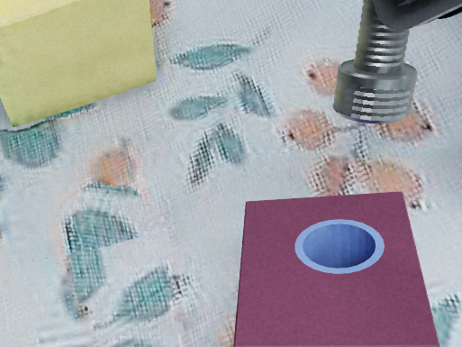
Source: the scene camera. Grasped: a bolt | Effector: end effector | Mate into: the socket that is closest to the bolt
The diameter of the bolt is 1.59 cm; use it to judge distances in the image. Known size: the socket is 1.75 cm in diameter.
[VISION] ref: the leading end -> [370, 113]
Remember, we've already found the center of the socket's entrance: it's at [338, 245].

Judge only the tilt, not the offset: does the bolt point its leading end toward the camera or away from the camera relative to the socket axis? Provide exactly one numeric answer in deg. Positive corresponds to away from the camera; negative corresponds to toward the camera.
-11
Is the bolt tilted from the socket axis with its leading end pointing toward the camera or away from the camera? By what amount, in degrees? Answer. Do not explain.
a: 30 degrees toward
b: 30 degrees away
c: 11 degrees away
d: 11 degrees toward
d
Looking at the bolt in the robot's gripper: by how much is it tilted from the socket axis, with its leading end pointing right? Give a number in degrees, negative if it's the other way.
-9
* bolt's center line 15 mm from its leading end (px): [381, 42]
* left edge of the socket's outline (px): [302, 245]
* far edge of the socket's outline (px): [338, 223]
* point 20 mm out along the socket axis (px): [336, 179]
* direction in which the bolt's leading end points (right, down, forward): [0.02, 0.88, 0.48]
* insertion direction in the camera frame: [0.21, 0.79, 0.58]
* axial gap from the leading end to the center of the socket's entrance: 36.1 mm
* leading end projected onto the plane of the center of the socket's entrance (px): [369, 241]
